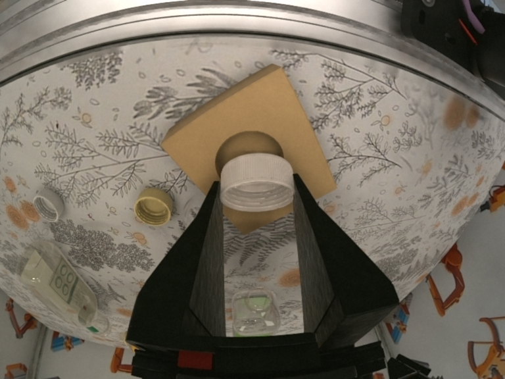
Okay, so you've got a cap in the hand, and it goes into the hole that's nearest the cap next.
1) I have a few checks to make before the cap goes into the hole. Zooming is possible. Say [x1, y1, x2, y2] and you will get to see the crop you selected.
[180, 80, 340, 240]
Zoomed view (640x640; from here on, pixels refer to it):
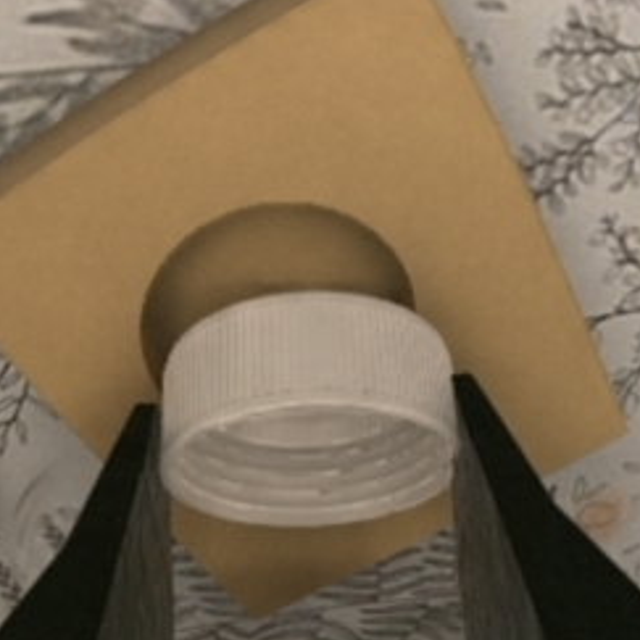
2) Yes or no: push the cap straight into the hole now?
No. Swing the cap's back end 9° to the right and 27° nearer to the camera, pivoting on its leading end. Move the cap 3 mm to the left and 1 mm nearer to the camera. Then guide it straight in.
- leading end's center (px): [307, 366]
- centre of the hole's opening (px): [279, 332]
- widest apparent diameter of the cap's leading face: 280 px
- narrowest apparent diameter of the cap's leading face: 142 px
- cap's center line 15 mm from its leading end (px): [312, 464]
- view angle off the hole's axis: 30°
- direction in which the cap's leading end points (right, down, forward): [-0.04, -0.90, 0.43]
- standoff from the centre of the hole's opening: 9 mm
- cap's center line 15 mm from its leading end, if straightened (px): [322, 429]
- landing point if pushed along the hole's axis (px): [299, 335]
